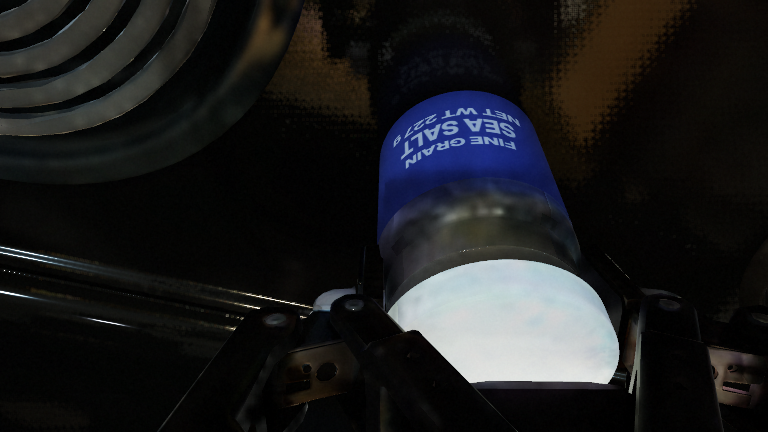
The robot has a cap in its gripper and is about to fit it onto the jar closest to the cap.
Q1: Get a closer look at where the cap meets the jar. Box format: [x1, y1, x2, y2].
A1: [350, 72, 710, 432]
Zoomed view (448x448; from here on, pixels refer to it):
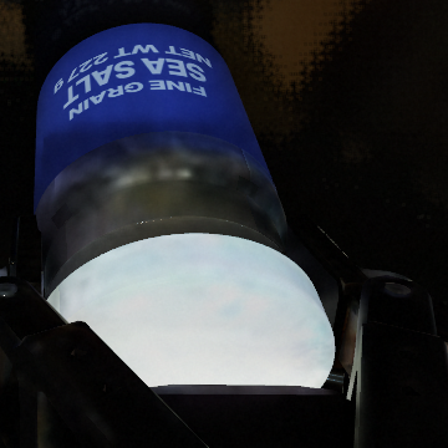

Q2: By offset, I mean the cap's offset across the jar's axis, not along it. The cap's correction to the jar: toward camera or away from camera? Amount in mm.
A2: Toward camera, 4.7 mm.

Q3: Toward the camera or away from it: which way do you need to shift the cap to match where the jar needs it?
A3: Toward

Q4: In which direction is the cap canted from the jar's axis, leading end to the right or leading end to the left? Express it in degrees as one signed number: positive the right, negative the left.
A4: -1

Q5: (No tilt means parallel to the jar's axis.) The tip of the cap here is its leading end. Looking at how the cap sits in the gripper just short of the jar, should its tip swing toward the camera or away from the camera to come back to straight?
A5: Its tip should swing 3° toward the camera.

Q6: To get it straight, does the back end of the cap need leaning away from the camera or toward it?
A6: Away from the camera

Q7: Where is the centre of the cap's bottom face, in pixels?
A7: [174, 334]

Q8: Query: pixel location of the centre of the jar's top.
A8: [168, 305]

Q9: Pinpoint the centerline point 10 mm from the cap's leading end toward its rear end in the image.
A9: [182, 371]

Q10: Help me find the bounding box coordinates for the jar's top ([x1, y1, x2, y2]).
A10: [45, 218, 295, 372]

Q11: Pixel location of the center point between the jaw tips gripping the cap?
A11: [154, 239]

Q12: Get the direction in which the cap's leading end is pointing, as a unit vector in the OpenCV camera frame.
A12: [0.00, -0.61, 0.79]

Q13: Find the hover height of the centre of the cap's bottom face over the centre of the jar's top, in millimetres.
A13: 5.1

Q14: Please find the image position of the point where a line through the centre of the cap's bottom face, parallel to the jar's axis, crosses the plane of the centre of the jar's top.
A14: [170, 317]

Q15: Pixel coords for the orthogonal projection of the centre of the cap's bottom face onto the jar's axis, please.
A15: [171, 323]
